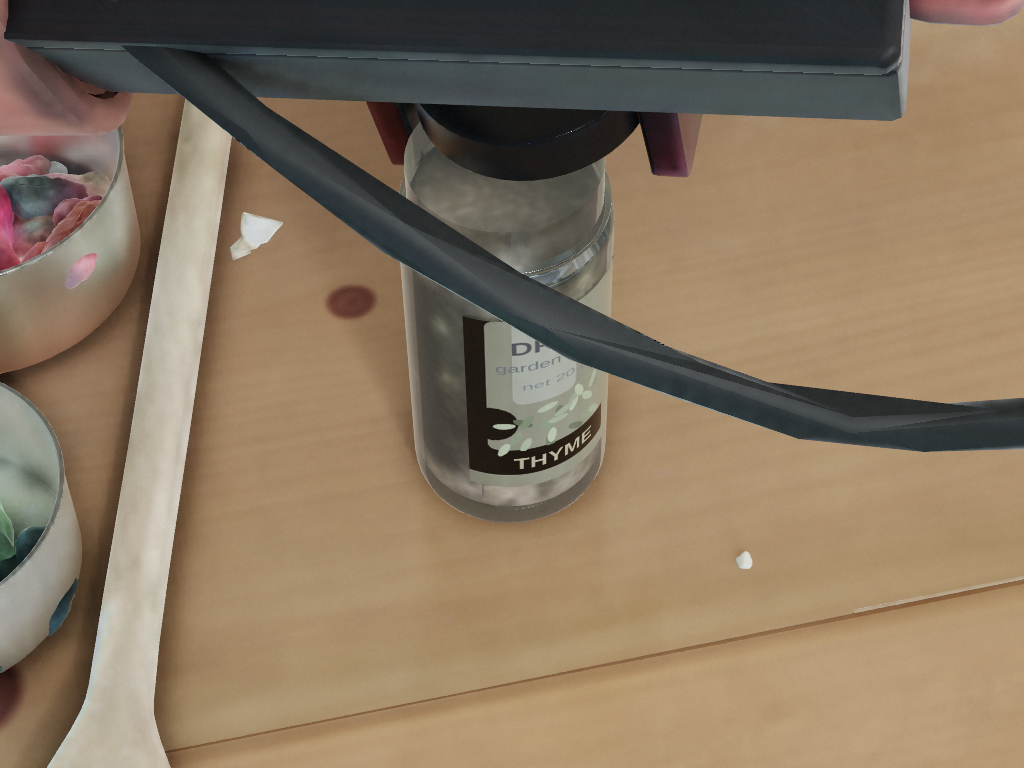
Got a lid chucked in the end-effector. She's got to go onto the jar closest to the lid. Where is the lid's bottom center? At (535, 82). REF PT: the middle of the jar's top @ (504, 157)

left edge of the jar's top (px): (403, 159)
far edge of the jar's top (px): (504, 87)
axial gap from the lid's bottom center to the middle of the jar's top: 6 mm
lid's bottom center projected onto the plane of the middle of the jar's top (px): (535, 106)
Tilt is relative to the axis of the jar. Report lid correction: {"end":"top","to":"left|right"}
{"end":"top","to":"right"}
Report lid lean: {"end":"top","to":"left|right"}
{"end":"top","to":"left"}
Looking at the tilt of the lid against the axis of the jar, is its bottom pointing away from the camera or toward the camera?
away
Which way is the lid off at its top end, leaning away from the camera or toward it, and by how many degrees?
Toward the camera, 8°
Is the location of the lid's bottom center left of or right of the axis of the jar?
right
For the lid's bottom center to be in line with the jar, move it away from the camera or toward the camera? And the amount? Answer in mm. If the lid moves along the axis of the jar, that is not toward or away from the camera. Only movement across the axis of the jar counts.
toward, 13 mm
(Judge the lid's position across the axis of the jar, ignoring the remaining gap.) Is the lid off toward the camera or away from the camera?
away from the camera
